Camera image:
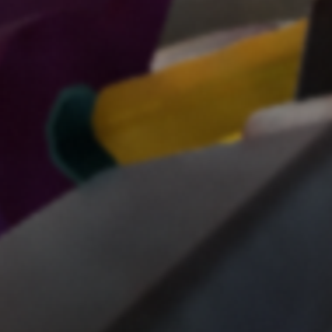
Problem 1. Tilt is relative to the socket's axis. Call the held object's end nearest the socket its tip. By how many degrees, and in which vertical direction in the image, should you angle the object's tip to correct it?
3.8° up

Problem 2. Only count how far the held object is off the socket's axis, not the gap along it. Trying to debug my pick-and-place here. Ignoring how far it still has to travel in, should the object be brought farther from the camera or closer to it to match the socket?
Closer

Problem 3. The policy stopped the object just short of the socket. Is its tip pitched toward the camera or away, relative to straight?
Its tip is pitched toward the camera.

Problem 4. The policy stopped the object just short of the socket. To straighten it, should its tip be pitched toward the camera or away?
Its tip should be pitched away from the camera.

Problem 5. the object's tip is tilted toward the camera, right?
yes
